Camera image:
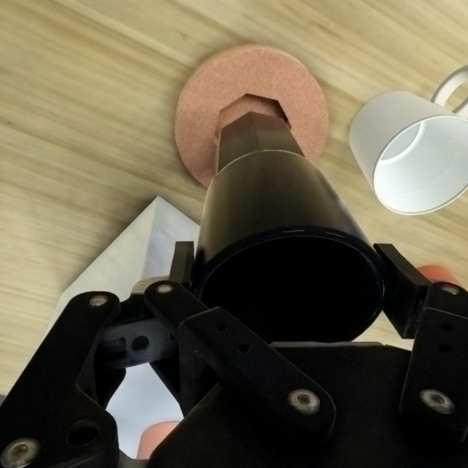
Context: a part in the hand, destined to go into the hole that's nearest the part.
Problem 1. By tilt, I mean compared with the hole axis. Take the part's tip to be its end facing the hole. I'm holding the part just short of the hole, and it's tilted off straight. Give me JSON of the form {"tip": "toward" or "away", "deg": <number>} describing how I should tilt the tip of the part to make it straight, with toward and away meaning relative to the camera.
{"tip": "away", "deg": 3}
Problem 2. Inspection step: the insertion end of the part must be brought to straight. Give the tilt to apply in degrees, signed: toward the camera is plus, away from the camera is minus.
-3°
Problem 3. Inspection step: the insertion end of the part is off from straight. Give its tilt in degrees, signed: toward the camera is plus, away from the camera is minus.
3°
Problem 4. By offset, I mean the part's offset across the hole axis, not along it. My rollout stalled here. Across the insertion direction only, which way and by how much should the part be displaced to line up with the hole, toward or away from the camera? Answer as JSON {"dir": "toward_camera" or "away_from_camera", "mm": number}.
{"dir": "away_from_camera", "mm": 7.8}
